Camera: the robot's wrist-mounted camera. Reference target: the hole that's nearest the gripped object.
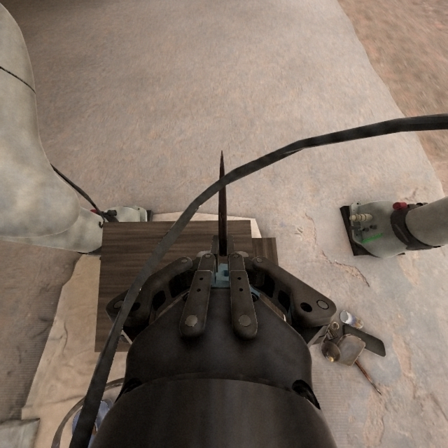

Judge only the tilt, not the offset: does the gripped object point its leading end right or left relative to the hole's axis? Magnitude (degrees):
1° left
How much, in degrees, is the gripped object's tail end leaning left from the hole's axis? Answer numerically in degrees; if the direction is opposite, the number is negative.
-1
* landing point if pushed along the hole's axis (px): (223, 275)
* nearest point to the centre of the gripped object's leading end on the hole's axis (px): (226, 252)
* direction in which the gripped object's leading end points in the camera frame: [0.01, 0.88, 0.47]
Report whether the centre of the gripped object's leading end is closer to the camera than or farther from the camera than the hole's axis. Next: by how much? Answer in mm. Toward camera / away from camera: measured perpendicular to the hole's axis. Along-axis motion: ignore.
Unclear from this view: somewhere between 12 mm closer and 1 mm closer. A closer look or another angle would help.
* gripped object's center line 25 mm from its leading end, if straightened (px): (222, 232)
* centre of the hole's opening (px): (226, 273)
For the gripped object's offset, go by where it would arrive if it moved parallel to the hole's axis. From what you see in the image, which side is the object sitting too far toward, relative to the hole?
The left
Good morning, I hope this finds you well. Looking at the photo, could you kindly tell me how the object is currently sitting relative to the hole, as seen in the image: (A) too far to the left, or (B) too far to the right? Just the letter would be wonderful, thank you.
A
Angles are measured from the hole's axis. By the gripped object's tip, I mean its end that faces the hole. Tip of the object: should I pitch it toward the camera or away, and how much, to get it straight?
Toward, 17°
